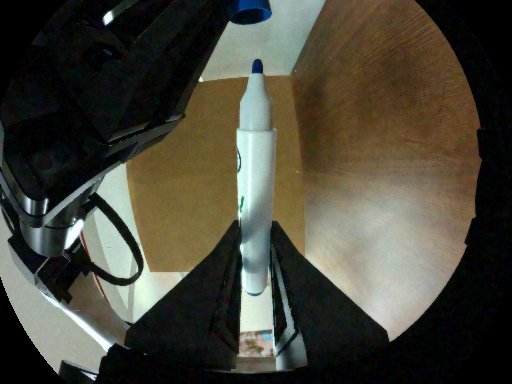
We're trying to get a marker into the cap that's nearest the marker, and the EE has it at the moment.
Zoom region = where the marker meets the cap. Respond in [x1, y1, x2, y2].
[180, 0, 330, 150]
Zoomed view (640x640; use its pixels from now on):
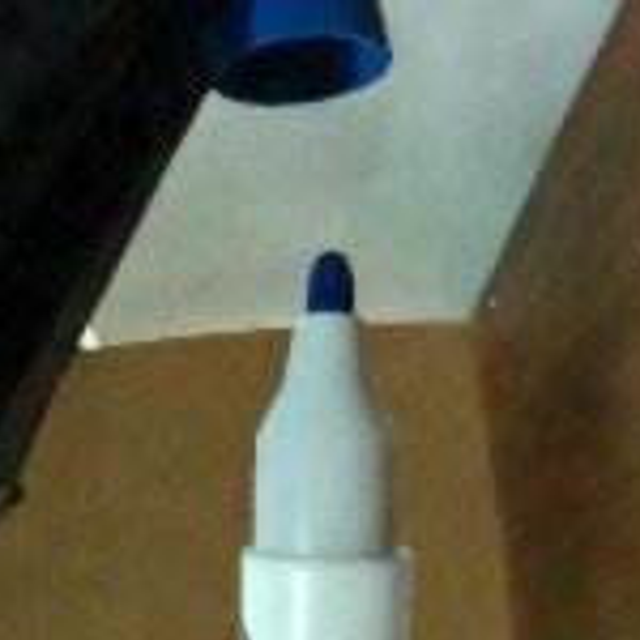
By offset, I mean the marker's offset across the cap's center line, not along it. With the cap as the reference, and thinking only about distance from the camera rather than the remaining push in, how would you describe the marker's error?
Further from the camera than the target
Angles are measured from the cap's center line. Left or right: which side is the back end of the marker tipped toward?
Left
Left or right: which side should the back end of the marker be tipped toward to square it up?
Right
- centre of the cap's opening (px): (301, 71)
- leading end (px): (331, 249)
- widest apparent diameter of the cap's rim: 161 px
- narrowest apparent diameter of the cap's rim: 63 px
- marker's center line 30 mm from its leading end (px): (326, 574)
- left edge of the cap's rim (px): (221, 85)
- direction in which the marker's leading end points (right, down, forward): [0.01, -0.89, -0.45]
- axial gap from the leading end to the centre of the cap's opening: 16.9 mm
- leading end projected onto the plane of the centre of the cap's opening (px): (302, 87)
